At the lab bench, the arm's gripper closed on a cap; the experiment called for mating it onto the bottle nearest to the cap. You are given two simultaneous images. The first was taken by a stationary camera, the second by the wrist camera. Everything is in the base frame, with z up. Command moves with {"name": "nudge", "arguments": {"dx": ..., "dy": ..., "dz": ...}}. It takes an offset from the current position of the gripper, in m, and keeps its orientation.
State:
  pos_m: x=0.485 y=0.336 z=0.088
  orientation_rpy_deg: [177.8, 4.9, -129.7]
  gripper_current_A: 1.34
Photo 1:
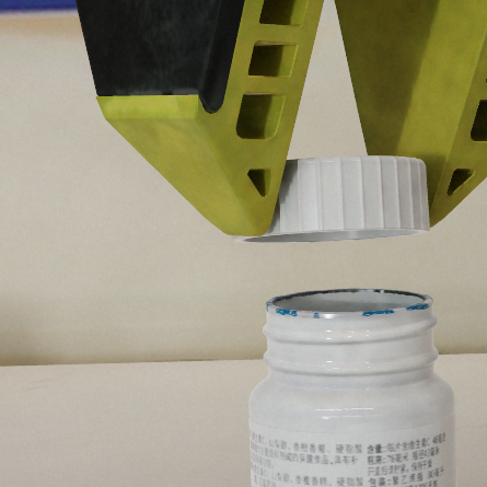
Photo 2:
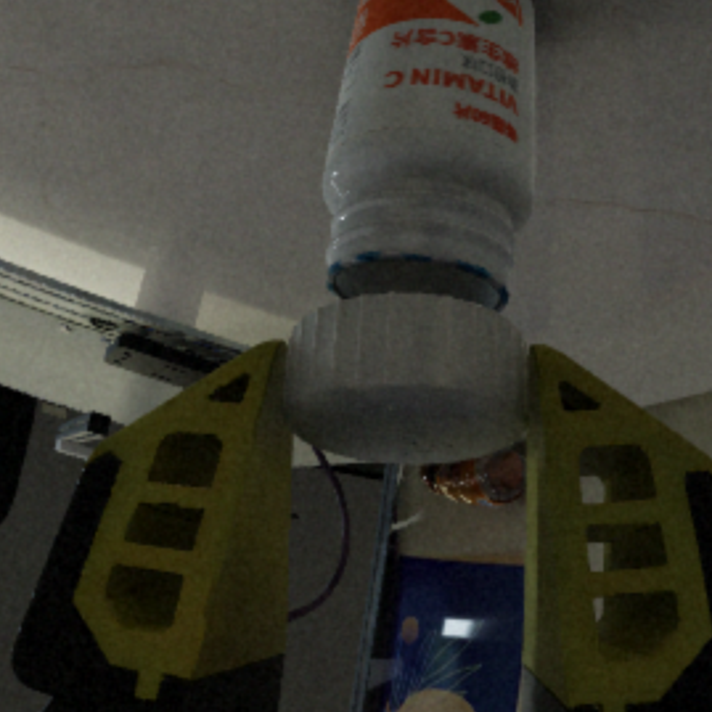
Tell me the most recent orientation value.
[177.8, 4.9, -129.7]
